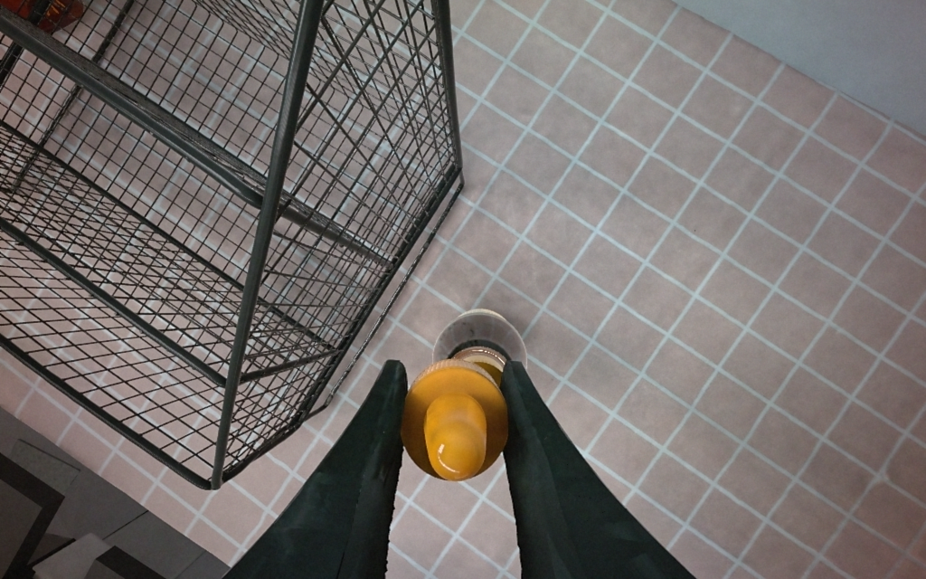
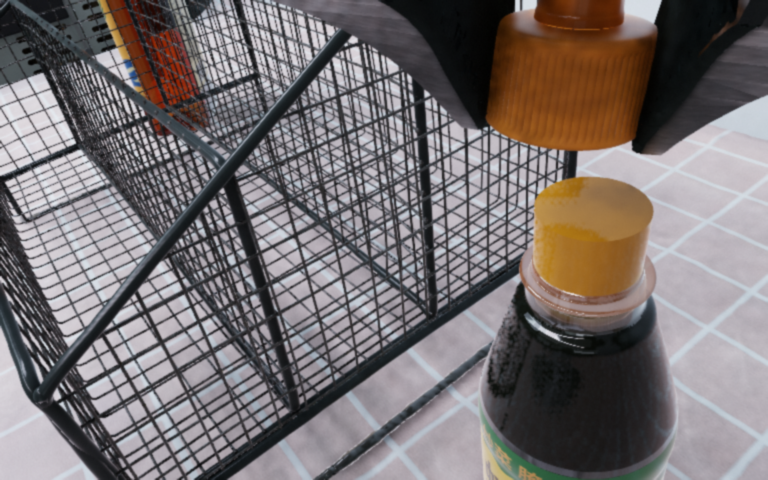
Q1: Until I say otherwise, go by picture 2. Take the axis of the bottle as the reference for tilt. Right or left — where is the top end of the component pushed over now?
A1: It is pushed over to the right.
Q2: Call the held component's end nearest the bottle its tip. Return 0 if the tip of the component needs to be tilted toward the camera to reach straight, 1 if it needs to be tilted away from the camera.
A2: 1
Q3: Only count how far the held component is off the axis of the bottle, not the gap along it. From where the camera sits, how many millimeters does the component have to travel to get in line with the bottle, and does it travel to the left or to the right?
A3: 7.7 mm, to the right
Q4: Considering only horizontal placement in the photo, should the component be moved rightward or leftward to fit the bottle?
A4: It should be moved rightward.
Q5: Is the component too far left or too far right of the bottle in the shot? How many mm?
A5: Left, 7.7 mm
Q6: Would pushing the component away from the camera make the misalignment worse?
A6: Yes
